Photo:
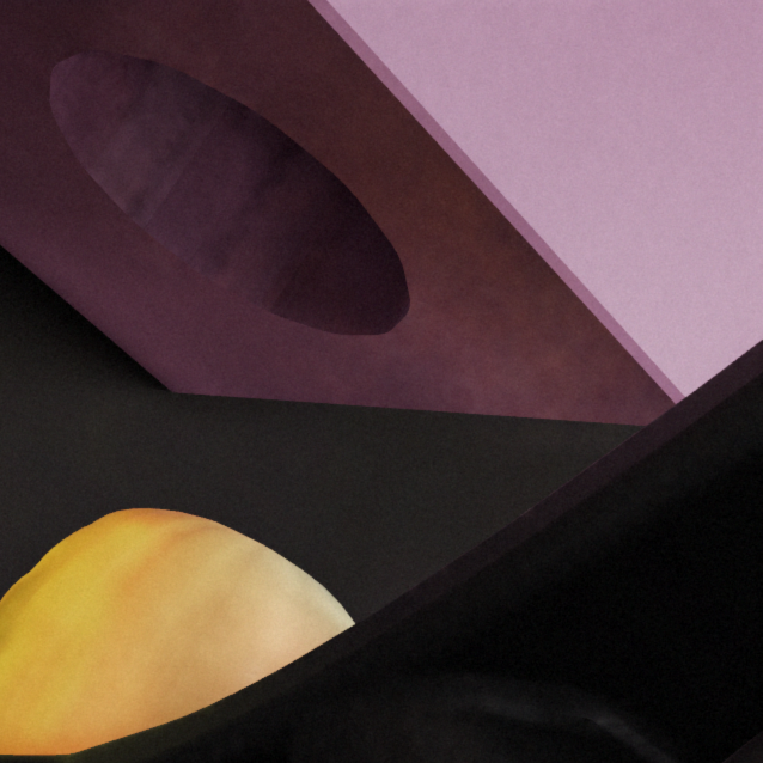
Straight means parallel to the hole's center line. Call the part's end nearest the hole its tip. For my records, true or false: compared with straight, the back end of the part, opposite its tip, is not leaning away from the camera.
False

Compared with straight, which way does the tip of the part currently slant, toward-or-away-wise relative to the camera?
Toward the camera

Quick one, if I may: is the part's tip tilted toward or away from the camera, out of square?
Toward

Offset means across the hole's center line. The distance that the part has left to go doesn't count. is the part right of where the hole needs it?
yes

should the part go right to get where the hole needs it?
no

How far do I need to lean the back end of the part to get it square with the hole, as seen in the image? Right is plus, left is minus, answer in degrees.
-3.0°

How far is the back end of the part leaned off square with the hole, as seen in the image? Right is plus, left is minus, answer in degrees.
3.0°

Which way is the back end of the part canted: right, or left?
It's canted right.

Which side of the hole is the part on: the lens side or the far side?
the lens side
